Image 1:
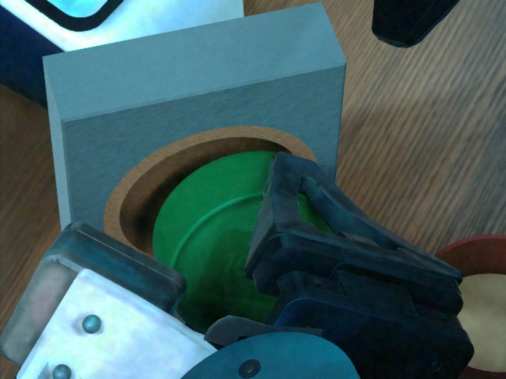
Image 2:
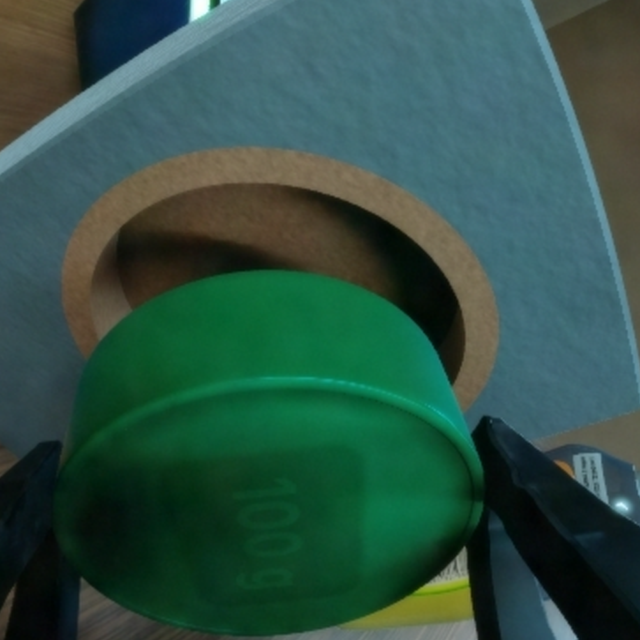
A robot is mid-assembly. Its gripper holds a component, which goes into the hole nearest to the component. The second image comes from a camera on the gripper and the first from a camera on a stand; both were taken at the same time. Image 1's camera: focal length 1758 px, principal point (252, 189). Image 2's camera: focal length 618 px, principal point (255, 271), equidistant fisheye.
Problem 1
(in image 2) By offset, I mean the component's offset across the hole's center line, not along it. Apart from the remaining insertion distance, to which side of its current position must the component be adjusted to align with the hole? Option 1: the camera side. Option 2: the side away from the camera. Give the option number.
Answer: 1
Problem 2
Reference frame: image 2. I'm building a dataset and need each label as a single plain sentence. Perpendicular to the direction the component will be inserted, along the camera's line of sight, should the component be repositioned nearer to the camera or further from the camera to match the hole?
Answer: It should be repositioned nearer to the camera.
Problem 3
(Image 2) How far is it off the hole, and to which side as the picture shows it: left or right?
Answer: 1.8 mm to the right
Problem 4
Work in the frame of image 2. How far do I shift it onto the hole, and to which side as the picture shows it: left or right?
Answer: 1.8 mm to the left
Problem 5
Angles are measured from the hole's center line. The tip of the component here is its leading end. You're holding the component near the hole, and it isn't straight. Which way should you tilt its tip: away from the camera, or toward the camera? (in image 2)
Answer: toward
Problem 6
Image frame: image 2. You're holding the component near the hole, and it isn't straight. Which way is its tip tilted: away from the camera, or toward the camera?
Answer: away
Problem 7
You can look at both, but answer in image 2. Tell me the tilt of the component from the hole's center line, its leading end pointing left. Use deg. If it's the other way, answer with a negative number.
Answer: +12
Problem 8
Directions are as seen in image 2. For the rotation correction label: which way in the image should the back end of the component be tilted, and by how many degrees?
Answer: Left, 12°
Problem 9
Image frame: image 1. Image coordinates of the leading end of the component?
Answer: (244, 228)
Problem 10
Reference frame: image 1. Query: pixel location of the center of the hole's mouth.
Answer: (212, 200)
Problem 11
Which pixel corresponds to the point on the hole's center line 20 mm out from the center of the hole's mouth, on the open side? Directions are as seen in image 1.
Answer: (227, 244)
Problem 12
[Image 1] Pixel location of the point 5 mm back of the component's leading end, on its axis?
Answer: (247, 237)
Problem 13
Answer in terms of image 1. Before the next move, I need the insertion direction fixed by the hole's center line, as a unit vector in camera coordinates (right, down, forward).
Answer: [-0.28, -0.76, 0.58]
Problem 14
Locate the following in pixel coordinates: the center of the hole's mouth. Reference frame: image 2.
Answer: (271, 347)
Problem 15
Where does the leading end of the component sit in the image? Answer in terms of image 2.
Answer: (262, 432)
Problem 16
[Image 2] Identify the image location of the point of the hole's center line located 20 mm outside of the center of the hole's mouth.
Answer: (250, 439)
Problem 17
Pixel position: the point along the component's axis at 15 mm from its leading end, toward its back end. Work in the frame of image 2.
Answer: (267, 498)
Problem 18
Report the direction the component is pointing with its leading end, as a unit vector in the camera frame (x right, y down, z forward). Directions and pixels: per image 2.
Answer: [-0.05, -0.50, 0.86]
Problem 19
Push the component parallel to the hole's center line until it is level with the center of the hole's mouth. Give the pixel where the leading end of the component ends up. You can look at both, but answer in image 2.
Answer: (273, 382)
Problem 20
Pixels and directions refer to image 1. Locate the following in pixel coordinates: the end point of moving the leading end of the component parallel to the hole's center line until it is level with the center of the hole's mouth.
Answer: (235, 203)
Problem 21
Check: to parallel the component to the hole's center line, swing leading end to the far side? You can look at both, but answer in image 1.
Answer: no
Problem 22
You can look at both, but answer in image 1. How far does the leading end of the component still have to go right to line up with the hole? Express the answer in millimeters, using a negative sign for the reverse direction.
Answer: -7.4
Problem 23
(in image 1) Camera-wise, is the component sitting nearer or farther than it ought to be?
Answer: farther
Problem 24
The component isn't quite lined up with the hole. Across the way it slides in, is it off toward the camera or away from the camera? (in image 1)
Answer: away
